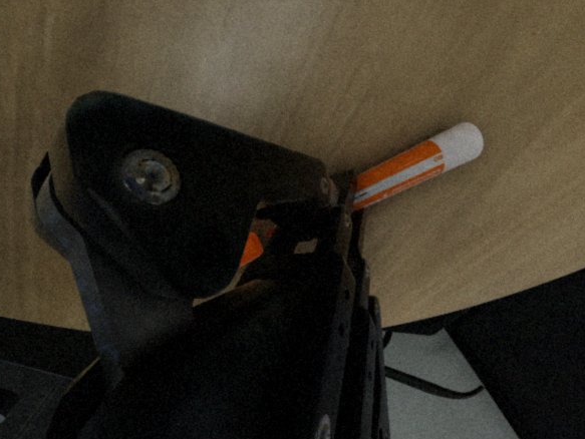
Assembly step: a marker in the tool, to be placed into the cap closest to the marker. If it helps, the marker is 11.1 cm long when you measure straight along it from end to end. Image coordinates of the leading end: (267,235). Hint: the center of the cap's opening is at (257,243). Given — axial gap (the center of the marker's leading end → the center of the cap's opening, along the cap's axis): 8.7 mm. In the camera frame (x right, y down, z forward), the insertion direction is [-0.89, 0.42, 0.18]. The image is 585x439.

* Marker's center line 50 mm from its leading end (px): (348,196)
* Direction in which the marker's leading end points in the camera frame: [-0.89, 0.42, 0.19]
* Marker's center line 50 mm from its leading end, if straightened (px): (347,197)
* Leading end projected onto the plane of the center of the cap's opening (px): (254,241)
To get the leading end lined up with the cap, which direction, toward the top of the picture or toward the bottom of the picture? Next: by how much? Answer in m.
Down, 0.002 m
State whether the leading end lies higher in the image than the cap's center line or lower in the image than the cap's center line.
Higher
